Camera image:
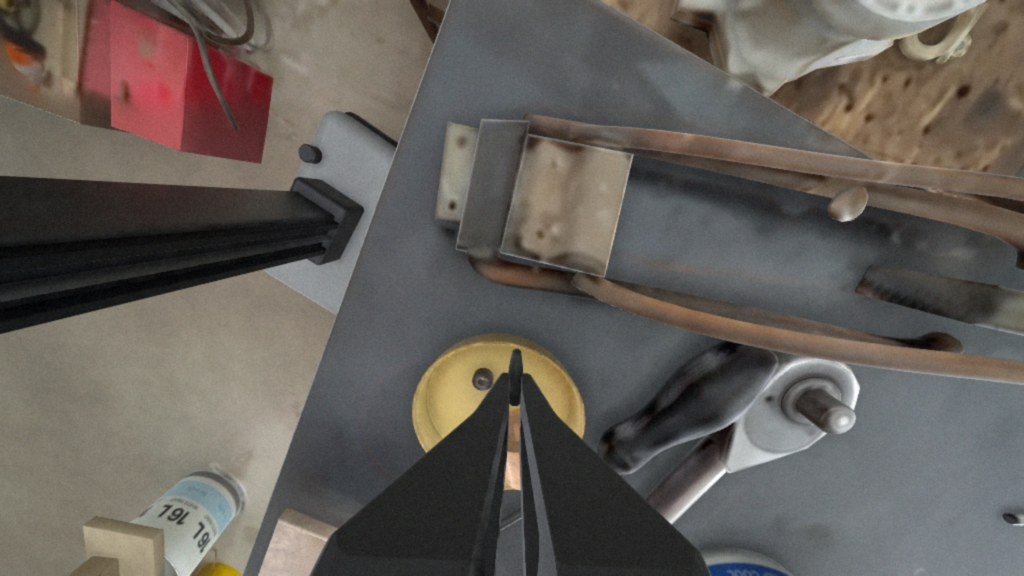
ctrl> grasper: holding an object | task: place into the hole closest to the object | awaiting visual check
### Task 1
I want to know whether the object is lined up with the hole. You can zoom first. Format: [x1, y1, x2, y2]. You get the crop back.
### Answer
[460, 340, 610, 490]
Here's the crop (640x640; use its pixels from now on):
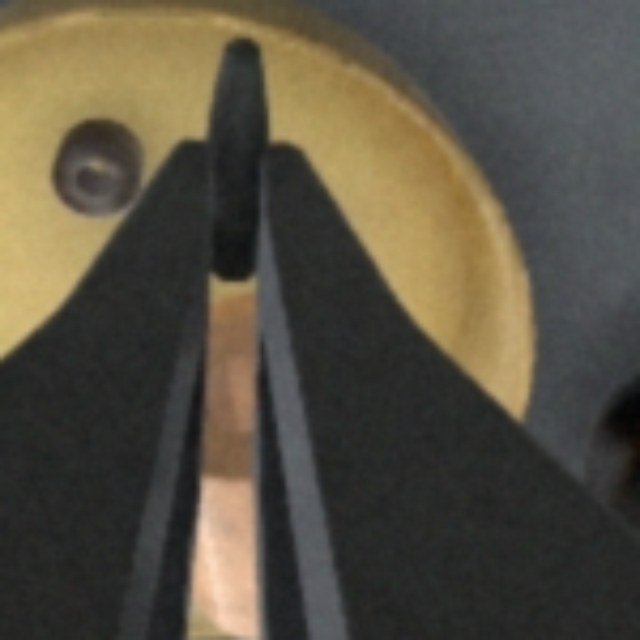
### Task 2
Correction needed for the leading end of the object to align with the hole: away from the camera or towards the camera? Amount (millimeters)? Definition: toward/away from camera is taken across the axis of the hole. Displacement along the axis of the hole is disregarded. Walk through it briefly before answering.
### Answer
Leading end at (233, 263), hole at (242, 392)
Gap along the axis ≈ 21.3 mm
Pushed straight in, it lands at (259, 419)
Its miss has a component of 30.2 px towards the camera
Scale that way ≈ 9.33 px/mm
Offset = 30.2 / 9.33 = 3.2 mm
Answer: 3.2 mm away
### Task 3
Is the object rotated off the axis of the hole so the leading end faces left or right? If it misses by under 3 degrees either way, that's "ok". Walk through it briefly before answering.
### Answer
Leading end at (233, 263)
20 mm back along its center line: (239, 83)
If it were straight, that would be at (204, 88)
The difference has a component of 35.5 px right
At about 12.55 px/mm, that's 35.5 / 12.55 = 2.8 mm
Its tail end leans asin(2.8 / 20) = 8° that way, so its leading end points left
Answer: Left
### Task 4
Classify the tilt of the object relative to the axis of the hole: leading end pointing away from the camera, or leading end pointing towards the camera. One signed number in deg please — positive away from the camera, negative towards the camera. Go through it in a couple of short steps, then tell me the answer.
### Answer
Leading end at (233, 263)
20 mm back along its center line: (239, 83)
If it were straight, that would be at (204, 88)
The difference has a component of 0.3 px away from the camera
At about 8.53 px/mm, that's 0.3 / 8.53 = 0.0 mm
Its tail end leans asin(0.0 / 20) = 0° that way
Answer: 0
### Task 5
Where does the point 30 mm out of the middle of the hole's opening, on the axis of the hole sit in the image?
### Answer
(203, 165)
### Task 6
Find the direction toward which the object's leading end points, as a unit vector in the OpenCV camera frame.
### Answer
[-0.02, 0.89, 0.46]
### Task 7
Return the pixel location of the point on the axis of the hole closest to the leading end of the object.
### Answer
(215, 237)
